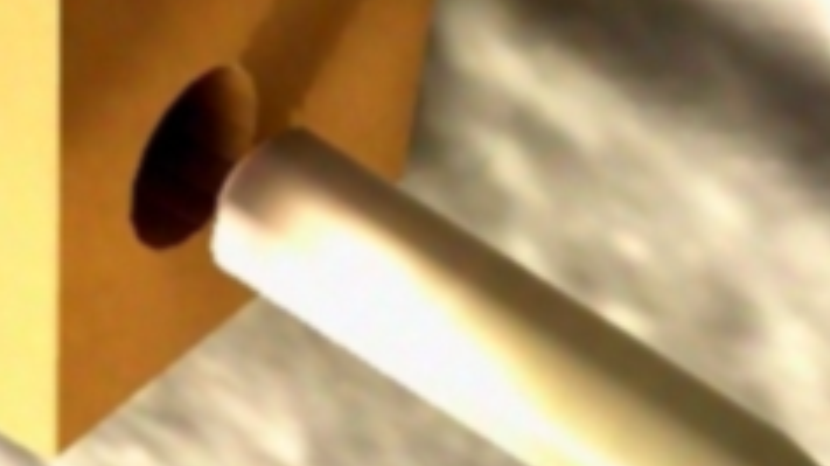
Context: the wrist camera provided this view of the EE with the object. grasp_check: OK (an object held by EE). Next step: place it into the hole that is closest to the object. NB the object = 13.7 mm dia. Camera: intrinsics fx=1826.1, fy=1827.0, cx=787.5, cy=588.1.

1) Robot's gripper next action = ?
Swing the object's back end 4 degrees up in the image, pivoting on its leading end. Shift the object 0.0041 m towards the camera. Then slide it straight in.
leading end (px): (246, 186)
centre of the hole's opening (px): (196, 159)
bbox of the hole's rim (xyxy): [130, 65, 257, 250]
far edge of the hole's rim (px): (236, 181)
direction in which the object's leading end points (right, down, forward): [-0.84, -0.54, 0.07]
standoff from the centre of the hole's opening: 0.0030 m
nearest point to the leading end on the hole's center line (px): (227, 176)
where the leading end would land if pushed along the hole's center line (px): (216, 170)
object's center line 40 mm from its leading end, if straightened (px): (652, 411)
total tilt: 4 degrees
